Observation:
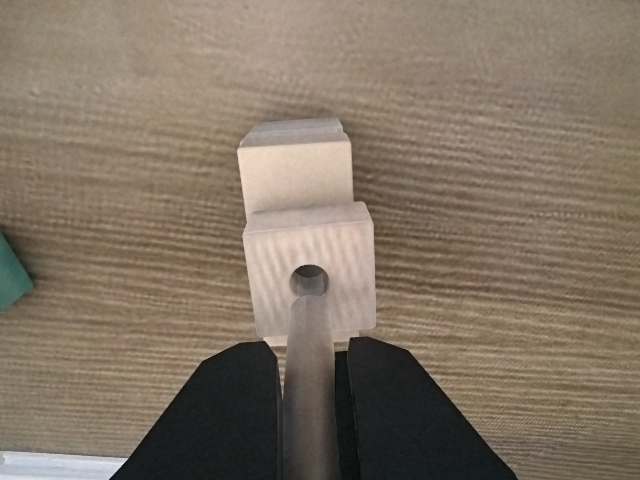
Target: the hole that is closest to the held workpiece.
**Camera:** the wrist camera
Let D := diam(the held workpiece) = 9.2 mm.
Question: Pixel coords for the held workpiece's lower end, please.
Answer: [310, 312]
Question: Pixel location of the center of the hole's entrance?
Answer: [309, 283]
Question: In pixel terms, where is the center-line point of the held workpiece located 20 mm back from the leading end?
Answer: [310, 369]
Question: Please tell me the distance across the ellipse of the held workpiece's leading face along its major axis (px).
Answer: 41
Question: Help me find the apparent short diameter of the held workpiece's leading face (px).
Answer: 36
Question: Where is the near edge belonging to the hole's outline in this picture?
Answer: [309, 265]
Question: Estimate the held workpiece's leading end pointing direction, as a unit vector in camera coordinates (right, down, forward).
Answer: [-0.02, -0.37, 0.93]
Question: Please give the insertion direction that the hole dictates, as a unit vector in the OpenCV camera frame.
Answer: [-0.02, -0.37, 0.93]
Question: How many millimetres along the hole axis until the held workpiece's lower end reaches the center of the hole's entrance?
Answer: 9 mm
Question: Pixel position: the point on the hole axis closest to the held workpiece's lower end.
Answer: [309, 302]
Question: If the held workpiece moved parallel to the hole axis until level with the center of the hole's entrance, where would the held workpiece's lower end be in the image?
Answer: [309, 292]
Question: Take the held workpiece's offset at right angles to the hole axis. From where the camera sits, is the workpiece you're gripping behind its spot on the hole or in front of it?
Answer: Behind
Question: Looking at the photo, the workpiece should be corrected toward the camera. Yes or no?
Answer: Yes
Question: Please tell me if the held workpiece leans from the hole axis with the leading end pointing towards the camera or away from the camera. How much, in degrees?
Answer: 0°
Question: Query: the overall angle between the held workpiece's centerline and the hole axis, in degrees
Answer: 0
